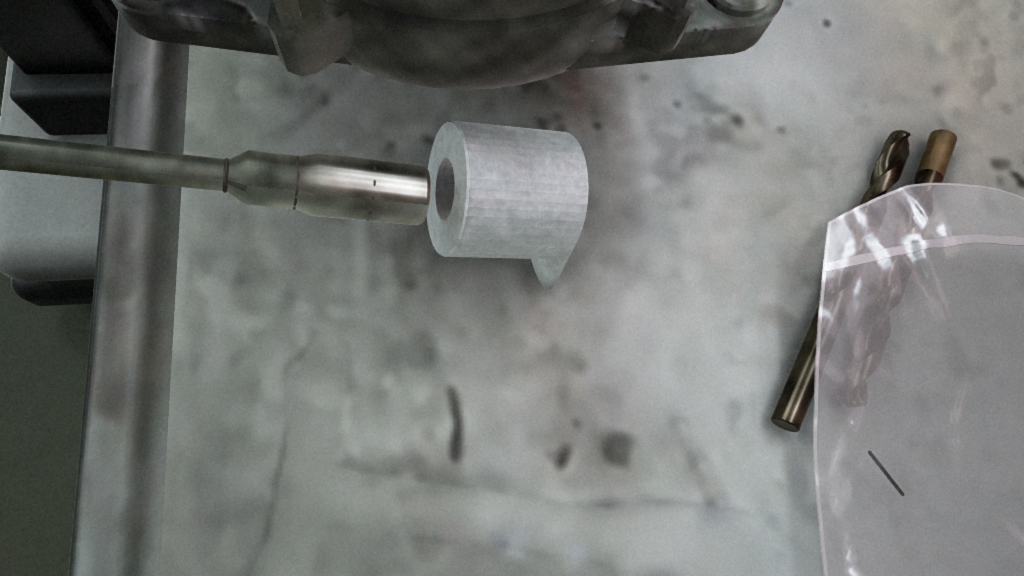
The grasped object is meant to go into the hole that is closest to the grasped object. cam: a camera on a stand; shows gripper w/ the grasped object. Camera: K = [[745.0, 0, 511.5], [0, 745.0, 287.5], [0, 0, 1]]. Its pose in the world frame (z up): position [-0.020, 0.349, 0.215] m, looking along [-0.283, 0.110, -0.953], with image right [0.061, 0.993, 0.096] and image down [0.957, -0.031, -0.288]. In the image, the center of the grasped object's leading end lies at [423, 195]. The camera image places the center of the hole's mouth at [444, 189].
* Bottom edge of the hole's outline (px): [443, 220]
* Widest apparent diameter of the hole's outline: 62 px
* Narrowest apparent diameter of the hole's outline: 19 px
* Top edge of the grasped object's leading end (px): [426, 165]
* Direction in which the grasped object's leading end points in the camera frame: [0.93, 0.06, 0.35]
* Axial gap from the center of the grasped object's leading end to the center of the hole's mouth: 6.7 mm
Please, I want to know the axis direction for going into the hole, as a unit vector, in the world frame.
[-0.05, 0.96, -0.29]
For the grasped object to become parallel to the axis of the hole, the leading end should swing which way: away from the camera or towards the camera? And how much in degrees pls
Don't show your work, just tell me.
Away, 3°
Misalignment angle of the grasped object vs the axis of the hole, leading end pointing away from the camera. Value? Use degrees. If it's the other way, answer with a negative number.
-3
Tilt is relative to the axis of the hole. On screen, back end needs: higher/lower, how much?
Lower, 3°
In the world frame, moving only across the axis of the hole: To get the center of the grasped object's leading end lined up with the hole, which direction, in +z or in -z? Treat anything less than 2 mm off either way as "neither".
-z
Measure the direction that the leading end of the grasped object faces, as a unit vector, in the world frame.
[0.01, 0.96, -0.26]
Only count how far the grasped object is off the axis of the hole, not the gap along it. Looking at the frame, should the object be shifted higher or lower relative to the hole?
Higher
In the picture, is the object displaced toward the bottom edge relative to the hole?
Yes
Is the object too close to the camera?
Yes.
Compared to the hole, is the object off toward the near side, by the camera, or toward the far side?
Toward the near side, 4.3 mm.
